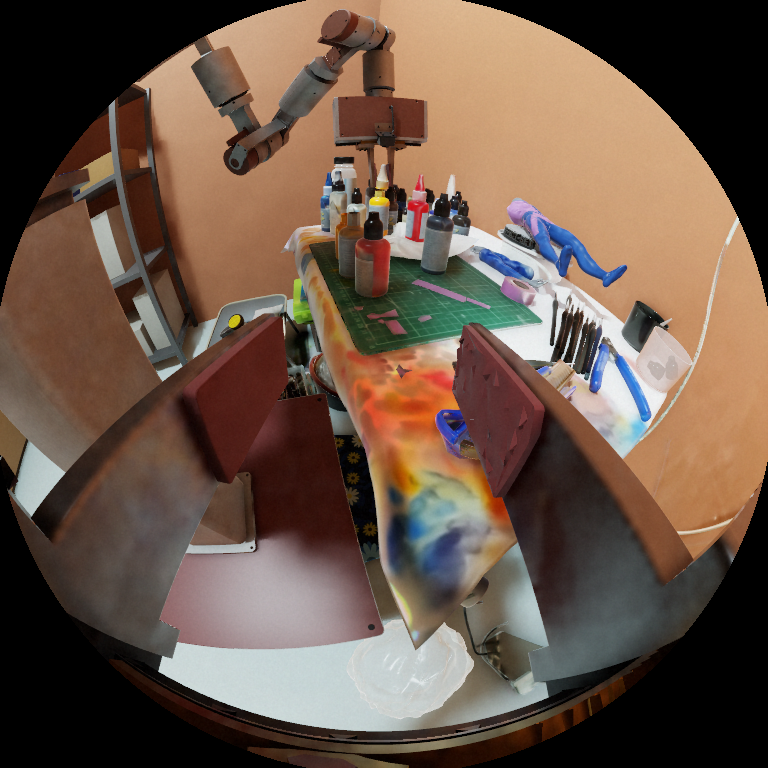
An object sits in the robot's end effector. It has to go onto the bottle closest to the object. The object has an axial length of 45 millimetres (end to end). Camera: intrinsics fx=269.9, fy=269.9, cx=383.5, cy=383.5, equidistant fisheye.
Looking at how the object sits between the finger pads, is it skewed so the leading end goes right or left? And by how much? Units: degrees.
left, 3°
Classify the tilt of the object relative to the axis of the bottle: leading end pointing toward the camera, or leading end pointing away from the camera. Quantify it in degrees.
away, 9°
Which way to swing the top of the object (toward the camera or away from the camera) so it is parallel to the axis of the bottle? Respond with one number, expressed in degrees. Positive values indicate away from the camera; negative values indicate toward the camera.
9
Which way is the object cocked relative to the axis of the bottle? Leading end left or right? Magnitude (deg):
left, 2°
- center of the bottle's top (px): (380, 190)
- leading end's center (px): (381, 187)
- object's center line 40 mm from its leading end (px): (383, 167)
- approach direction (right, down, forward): [-0.06, 0.68, 0.73]
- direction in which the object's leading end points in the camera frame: [-0.09, 0.55, 0.83]
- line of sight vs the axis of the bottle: 84°
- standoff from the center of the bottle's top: 5 mm
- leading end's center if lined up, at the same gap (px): (380, 188)
